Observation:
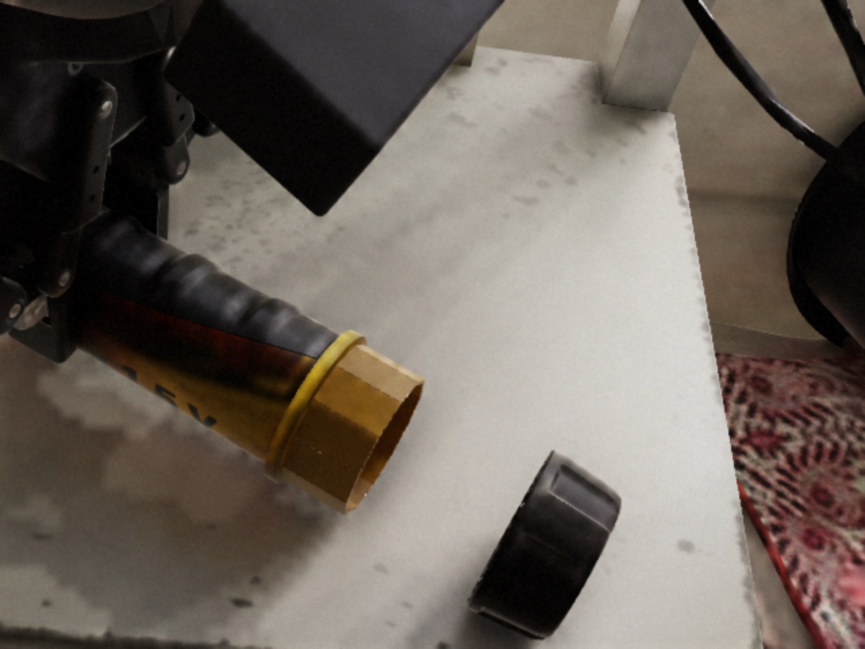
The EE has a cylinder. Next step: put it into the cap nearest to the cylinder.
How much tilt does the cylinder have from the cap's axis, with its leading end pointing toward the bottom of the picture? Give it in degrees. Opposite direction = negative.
0
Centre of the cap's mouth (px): x=509, y=526
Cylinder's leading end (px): x=385, y=446
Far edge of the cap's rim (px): x=508, y=525
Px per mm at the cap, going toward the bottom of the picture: 3.5
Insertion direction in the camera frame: [0.87, 0.48, -0.13]
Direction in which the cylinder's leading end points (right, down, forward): [0.86, 0.48, -0.15]
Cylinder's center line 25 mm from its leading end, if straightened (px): x=313, y=405
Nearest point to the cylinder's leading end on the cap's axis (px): x=383, y=453
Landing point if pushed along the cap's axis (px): x=512, y=520
